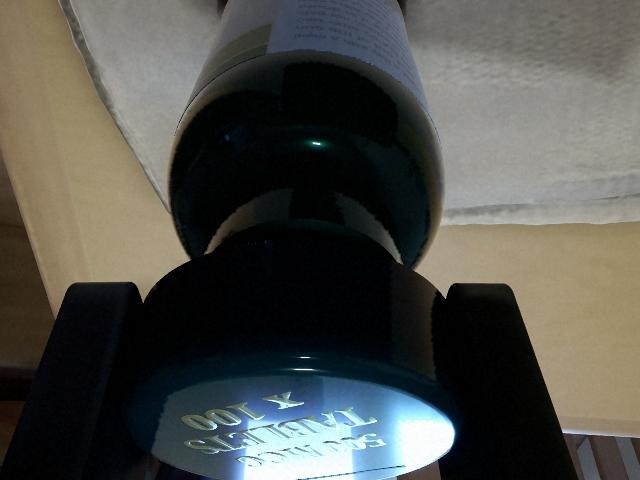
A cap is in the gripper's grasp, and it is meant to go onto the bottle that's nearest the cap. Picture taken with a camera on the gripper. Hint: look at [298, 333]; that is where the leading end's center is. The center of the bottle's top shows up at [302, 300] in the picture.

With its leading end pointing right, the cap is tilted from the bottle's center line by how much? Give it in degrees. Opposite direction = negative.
-0.4
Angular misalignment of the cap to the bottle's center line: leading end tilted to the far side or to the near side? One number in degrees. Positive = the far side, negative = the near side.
-9.8
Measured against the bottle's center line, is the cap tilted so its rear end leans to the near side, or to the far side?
Far side
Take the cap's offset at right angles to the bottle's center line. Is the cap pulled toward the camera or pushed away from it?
pulled
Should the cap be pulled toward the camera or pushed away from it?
pushed
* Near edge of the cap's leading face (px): [301, 237]
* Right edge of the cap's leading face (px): [448, 338]
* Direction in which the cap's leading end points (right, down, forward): [0.01, -0.77, 0.64]
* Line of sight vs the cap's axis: 60.5 deg
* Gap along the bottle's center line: 8 mm
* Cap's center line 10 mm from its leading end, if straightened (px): [295, 400]
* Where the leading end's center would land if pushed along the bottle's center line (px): [300, 289]
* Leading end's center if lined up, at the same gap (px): [300, 344]
